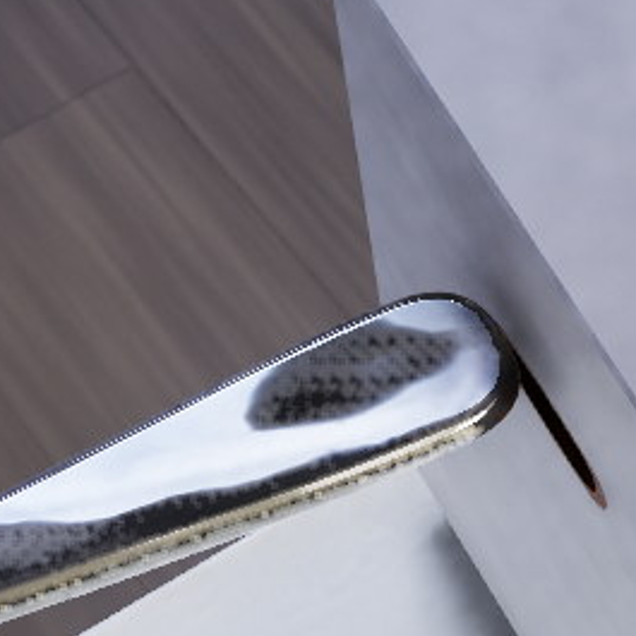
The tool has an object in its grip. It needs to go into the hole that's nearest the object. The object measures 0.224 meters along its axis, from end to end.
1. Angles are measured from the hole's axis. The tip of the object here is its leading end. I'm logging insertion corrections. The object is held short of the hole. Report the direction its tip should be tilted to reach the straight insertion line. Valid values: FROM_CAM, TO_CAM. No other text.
TO_CAM

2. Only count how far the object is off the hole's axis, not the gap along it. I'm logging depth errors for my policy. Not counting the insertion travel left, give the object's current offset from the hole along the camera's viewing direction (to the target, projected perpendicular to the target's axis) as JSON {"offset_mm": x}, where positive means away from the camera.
{"offset_mm": -2.6}

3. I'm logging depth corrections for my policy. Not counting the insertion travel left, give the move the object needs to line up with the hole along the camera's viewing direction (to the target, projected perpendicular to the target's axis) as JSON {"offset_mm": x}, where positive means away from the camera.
{"offset_mm": 2.6}

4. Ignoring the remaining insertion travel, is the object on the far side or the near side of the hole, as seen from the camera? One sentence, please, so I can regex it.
It is on the near side.

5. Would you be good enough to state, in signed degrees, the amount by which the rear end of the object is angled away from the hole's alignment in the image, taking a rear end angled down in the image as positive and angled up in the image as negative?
-2.1°

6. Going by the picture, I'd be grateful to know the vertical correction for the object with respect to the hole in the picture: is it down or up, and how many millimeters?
Down, 9.6 mm
